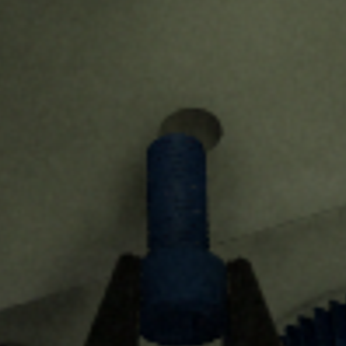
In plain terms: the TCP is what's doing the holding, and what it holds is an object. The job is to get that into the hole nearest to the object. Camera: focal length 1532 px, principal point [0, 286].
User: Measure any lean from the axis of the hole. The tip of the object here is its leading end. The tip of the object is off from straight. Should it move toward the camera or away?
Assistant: away
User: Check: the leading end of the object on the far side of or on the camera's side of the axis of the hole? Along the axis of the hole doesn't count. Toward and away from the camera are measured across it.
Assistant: Camera's side
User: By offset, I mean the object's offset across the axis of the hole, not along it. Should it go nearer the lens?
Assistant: No
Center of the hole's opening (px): [190, 133]
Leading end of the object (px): [176, 151]
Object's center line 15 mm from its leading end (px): [179, 240]
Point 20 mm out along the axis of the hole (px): [196, 225]
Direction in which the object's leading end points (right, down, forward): [0.03, -0.85, 0.53]
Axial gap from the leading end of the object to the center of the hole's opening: 10.1 mm
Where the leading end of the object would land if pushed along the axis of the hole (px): [173, 107]
